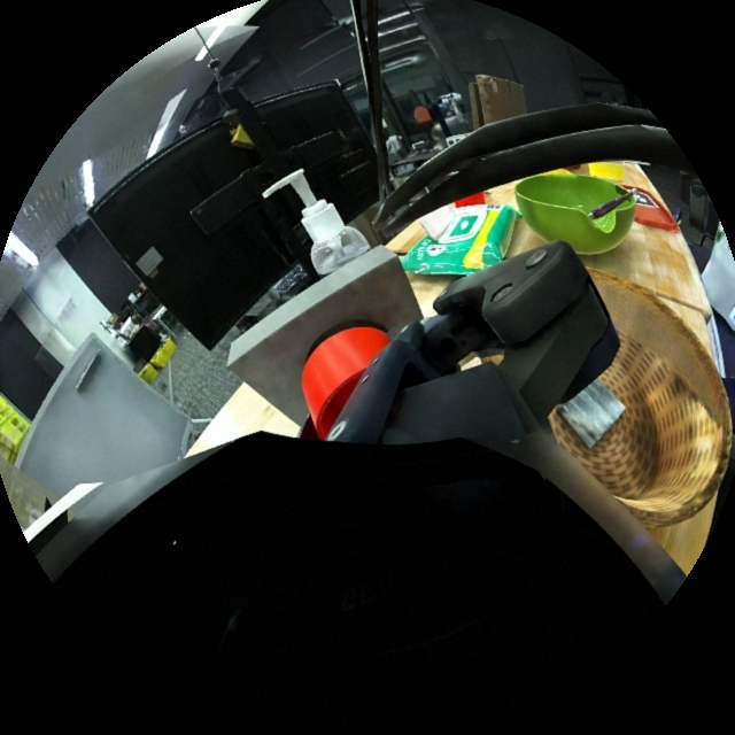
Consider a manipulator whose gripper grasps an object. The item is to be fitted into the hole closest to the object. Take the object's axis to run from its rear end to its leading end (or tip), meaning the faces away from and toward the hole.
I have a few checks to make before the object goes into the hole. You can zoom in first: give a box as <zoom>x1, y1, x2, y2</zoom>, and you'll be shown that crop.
<zoom>270, 290, 470, 490</zoom>
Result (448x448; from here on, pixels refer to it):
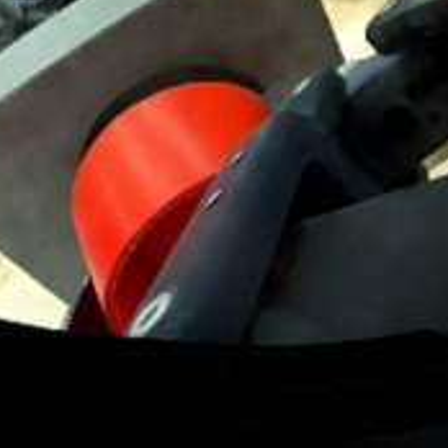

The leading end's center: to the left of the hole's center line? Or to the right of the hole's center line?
left
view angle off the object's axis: 45°

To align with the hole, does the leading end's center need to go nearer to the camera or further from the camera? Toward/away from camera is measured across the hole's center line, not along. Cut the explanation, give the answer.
further
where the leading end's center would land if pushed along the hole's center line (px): (166, 142)

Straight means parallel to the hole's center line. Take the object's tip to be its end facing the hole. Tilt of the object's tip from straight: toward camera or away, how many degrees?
Toward, 3°

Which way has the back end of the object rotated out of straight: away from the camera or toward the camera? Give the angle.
Away from the camera, 3°
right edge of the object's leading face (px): (281, 128)
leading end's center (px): (182, 180)
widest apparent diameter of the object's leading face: 228 px
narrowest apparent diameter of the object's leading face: 162 px
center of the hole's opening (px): (186, 159)

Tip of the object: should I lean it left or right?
Right.

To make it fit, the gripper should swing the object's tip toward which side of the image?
Right
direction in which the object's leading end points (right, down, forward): [-0.42, -0.59, 0.69]
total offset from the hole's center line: 9.4 mm
